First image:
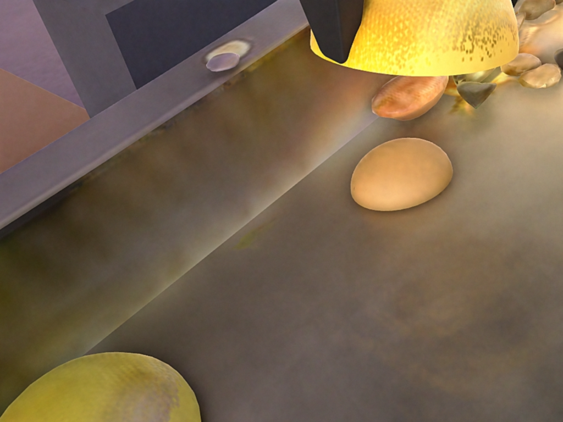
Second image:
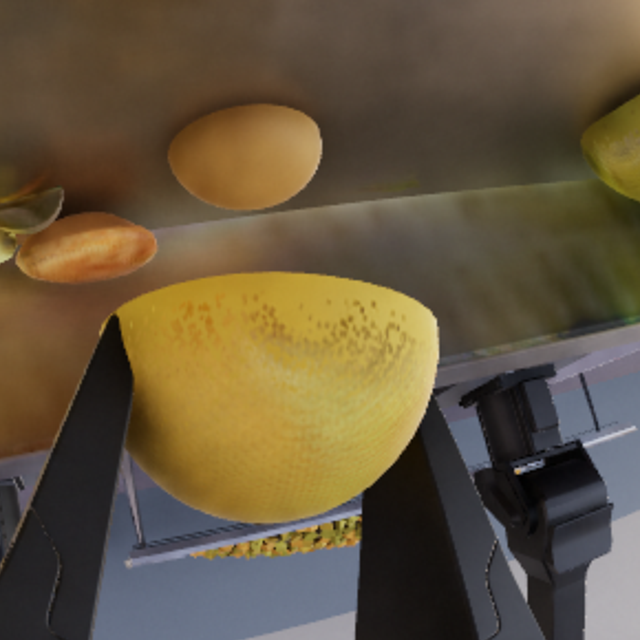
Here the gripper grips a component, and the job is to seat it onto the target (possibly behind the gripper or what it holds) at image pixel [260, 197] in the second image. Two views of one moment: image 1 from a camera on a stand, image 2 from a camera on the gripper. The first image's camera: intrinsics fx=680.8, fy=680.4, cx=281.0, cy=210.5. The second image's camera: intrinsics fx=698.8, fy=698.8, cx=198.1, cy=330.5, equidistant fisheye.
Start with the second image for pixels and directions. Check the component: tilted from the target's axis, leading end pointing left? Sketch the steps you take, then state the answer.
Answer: Leading end at (270, 347)
30 mm back along its center line: (264, 521)
If it were straight, that would be at (311, 517)
The difference has a component of 46.2 px left
At about 6.12 px/mm, that's 46.2 / 6.12 = 7.5 mm
Its rear end leans asin(7.5 / 30) = 14° that way, so its leading end points right
Answer: No

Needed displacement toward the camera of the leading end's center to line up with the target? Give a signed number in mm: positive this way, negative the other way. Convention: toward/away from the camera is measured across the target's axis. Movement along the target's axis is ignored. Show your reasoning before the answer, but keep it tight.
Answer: The second image: leading end at (270, 347), target at (260, 197)
The first image: leading end at (408, 46), target at (395, 149)
Let g be the gap along the axis, d the offset away from the second image's camera, and s the offset to the right in the second image
s ≈ -5.5 mm
In the second image it looks 25.3 mm out along the axis: 0.88 g + 0.47 d + 0.01 s = 25.3
In the first image it looks 8.3 mm across the axis (right is positive): -0.89 d - 0.45 s = 8.3
Solving: g = 32.3 mm, d = -6.5 mm
Answer: -6.5

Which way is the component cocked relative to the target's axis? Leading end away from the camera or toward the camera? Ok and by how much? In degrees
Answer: Away, 6°

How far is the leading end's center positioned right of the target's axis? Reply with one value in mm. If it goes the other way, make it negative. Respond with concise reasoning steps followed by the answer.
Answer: Leading end at (270, 347), target at (260, 197)
Gap along the axis ≈ 32.1 mm
Pushed straight on, it lands at (228, 189)
Its miss has a component of 28.5 px left
Scale that way ≈ 5.15 px/mm
Offset = 28.5 / 5.15 = 5.5 mm
Answer: -5.5
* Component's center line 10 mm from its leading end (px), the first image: (409, 9)
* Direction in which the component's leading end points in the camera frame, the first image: [0.04, 0.88, 0.47]
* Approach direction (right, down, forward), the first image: [0.24, 0.77, 0.60]
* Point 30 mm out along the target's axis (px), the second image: (299, 338)
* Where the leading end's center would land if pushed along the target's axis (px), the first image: (422, 140)

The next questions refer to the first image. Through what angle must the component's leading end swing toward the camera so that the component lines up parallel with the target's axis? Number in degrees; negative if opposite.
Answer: -11

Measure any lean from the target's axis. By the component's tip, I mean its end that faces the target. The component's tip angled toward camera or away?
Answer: toward
